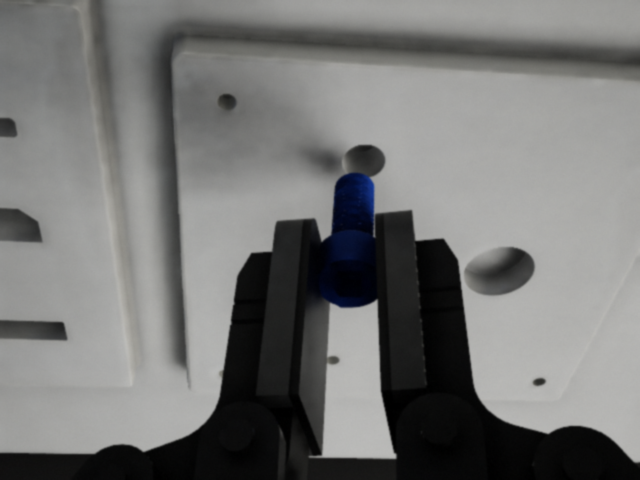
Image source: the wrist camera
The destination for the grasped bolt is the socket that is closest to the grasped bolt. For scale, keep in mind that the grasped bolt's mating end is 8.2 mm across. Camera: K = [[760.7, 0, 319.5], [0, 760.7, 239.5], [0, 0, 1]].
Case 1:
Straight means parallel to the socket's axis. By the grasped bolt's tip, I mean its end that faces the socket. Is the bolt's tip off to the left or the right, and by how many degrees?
The right, 5°

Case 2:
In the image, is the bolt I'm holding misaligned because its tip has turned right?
Yes

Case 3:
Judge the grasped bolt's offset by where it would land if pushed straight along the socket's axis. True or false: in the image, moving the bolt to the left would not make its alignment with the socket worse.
False

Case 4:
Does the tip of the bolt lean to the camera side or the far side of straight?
It leans to the far side, by 2°.

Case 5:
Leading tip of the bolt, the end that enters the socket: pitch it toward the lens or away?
Toward the lens

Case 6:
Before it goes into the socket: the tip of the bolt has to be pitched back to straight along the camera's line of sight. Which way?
Toward the lens

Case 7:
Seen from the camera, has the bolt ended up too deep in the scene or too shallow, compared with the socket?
Too deep

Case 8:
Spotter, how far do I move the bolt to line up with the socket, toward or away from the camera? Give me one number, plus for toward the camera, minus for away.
+2 mm
